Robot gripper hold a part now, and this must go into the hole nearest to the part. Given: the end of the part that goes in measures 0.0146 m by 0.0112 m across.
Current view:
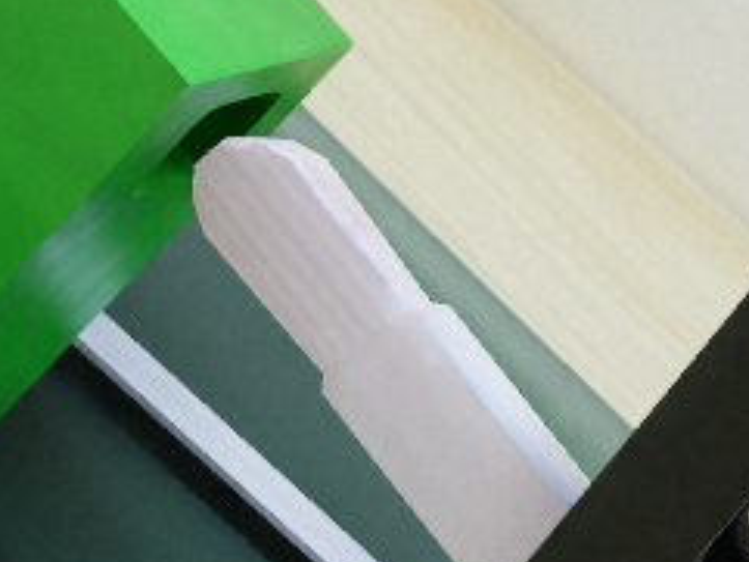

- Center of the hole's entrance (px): (207, 143)
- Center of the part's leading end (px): (232, 153)
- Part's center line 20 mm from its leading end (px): (378, 337)
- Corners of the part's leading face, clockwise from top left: (176, 179), (241, 123), (286, 127), (224, 181)
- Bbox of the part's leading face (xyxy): [176, 123, 286, 181]
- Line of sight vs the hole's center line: 77°
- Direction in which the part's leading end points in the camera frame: [-0.61, -0.78, 0.12]
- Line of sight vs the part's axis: 78°
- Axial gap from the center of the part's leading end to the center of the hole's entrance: 2.4 mm
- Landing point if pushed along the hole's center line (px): (214, 131)
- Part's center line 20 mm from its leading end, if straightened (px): (386, 330)
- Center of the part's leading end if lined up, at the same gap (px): (226, 164)

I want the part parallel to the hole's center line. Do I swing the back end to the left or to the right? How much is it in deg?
3° right

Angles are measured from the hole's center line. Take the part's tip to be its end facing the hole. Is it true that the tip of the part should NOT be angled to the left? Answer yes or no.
no

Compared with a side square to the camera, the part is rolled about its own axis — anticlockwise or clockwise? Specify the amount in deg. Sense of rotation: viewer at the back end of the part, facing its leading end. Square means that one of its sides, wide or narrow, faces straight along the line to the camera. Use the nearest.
13° anticlockwise

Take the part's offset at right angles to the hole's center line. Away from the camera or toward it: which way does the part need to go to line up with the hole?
away

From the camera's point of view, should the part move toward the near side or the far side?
Toward the far side.

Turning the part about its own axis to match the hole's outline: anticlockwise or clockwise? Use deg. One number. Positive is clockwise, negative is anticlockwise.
-13

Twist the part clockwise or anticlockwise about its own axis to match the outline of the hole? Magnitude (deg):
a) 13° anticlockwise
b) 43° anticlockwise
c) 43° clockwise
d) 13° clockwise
a
